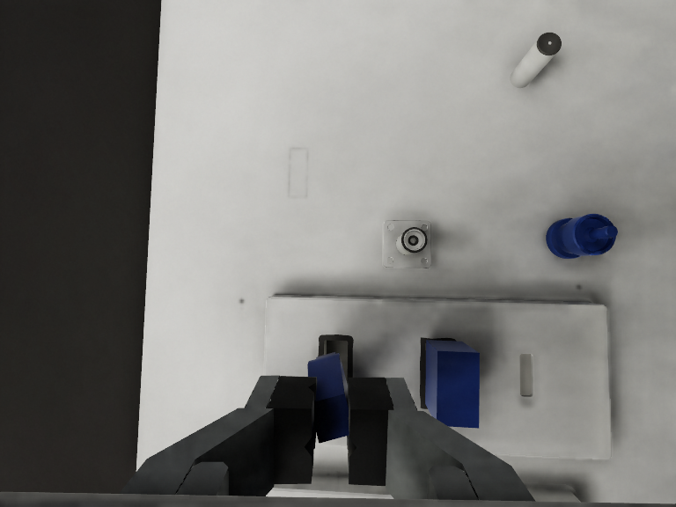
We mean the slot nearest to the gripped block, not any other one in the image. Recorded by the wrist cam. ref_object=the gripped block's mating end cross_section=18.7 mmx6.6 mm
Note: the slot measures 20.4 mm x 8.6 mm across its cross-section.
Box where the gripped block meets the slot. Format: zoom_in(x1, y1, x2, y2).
zoom_in(250, 300, 390, 440)
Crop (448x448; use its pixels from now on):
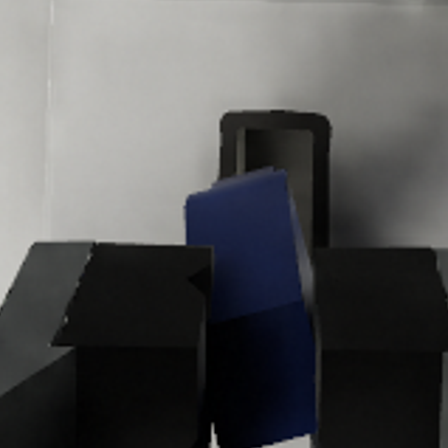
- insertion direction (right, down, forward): [0.06, 0.06, 1.00]
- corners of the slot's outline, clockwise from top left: (235, 127), (314, 129), (310, 322), (231, 318)
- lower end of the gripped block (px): (266, 263)
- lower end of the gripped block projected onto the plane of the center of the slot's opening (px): (270, 243)

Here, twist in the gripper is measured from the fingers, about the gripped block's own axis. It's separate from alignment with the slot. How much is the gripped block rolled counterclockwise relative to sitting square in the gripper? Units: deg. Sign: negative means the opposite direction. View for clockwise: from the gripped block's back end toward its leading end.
16
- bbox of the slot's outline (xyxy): [231, 127, 314, 322]

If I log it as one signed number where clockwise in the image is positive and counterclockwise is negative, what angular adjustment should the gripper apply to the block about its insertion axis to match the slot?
16°
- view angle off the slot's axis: 17°
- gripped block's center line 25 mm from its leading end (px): (262, 367)

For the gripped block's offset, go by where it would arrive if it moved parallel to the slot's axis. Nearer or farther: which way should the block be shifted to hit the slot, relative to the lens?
Nearer

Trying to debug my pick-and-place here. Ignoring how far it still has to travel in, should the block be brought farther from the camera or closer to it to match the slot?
Closer
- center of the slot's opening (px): (272, 223)
